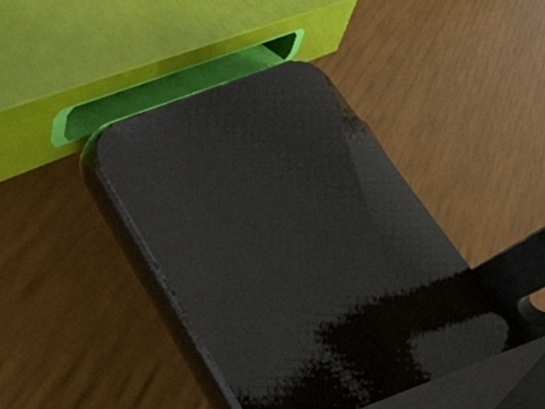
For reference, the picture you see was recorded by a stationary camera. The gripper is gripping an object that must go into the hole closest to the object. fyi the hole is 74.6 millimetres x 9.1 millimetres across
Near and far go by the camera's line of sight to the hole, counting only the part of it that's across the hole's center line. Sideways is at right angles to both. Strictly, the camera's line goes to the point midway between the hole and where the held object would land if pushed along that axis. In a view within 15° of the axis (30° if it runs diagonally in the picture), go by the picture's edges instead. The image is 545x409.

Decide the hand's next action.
Swing the object's tail end 17.2° up in the image and 12.8° towards the camera, pivoting on its leading end. Move the object 1.8 mm up in the image and 1.0 mm away from the camera. Then slide it straight in.
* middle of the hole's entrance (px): x=195, y=80
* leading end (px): x=201, y=94
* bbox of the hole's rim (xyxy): [64, 35, 296, 136]
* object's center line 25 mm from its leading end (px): x=261, y=186
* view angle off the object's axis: 73.9°
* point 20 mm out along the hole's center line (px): x=256, y=128
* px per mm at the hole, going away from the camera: 2.2
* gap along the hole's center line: 4.3 mm
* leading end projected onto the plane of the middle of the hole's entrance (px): x=188, y=84
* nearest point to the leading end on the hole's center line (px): x=208, y=89
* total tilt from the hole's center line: 21.3°
